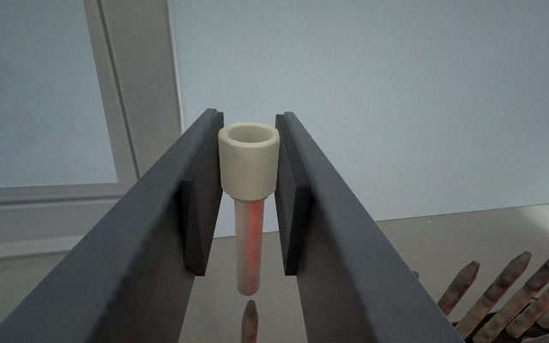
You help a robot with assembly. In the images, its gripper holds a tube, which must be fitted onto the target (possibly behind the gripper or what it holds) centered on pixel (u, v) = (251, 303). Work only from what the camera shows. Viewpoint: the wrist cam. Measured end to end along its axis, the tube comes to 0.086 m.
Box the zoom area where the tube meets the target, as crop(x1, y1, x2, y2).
crop(210, 243, 310, 343)
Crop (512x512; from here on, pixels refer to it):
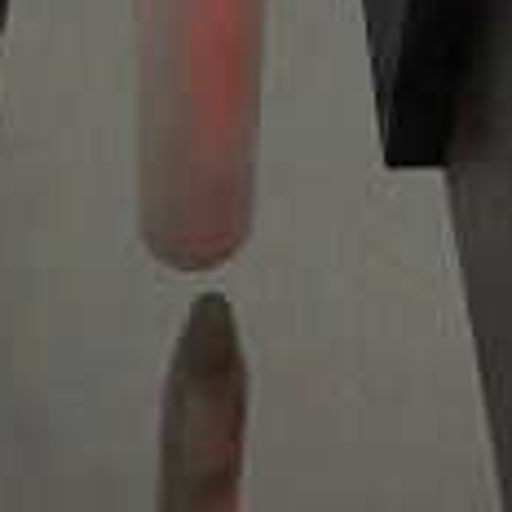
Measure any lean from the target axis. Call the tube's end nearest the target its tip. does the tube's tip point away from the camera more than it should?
yes
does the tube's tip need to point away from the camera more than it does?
no
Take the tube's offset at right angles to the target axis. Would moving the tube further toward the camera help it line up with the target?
Yes
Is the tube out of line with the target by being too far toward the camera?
No
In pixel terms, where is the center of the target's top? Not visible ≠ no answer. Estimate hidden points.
[211, 310]
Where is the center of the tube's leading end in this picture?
[196, 214]
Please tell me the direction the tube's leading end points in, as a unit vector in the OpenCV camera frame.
[-0.07, 0.85, 0.52]
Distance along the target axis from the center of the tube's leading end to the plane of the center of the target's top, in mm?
2 mm
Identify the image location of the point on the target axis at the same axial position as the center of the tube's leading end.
[212, 299]
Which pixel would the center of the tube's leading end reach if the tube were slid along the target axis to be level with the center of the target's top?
[195, 225]
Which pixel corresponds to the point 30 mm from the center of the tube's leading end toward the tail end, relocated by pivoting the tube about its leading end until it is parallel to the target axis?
[209, 4]
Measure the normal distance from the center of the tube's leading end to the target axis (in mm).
9 mm
